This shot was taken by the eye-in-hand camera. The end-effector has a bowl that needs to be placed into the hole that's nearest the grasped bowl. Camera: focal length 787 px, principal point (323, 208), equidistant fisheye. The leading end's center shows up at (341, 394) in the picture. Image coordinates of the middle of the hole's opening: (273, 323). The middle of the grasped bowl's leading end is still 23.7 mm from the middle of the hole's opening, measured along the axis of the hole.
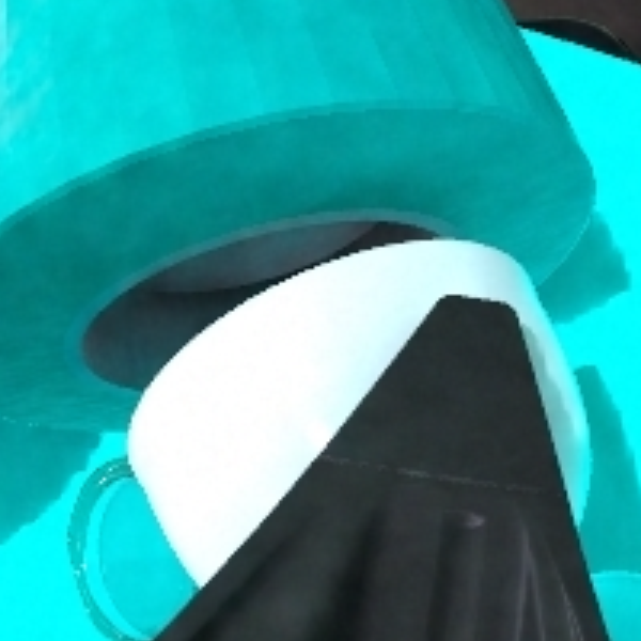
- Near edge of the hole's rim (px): (243, 238)
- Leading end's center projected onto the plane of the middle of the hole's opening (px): (308, 283)
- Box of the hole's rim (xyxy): [80, 221, 457, 392]
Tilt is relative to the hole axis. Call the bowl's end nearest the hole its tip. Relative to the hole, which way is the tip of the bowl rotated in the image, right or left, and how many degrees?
Left, 8 degrees
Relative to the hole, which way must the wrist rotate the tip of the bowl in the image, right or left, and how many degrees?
Right, 8 degrees
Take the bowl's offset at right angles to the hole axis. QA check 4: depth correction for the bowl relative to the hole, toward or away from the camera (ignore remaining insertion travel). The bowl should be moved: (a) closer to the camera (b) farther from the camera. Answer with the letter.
b
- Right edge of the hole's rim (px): (457, 269)
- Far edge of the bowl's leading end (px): (364, 470)
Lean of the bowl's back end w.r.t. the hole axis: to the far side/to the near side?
Near side
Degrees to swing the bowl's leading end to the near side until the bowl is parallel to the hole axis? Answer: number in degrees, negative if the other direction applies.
13
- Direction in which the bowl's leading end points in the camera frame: [-0.38, -0.67, 0.64]
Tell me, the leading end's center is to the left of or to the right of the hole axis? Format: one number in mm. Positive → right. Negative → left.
9.1
